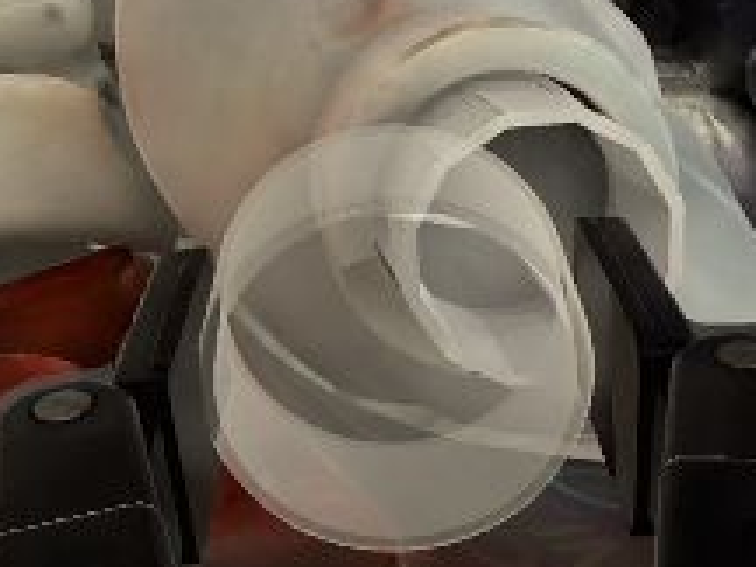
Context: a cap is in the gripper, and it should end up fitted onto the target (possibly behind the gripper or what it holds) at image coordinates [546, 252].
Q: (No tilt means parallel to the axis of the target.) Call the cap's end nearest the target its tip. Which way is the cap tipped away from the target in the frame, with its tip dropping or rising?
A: rising

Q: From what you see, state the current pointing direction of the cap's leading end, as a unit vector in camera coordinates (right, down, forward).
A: [-0.02, -0.37, 0.93]

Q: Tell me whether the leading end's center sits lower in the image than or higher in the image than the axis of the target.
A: lower

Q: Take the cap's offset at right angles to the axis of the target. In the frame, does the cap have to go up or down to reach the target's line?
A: It has to go up in the frame.

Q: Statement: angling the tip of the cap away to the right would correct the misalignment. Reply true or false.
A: false

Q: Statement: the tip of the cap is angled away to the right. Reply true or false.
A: true

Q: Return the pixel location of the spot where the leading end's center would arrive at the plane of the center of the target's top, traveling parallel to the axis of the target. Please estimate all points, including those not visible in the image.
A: (387, 283)

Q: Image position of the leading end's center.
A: (391, 295)
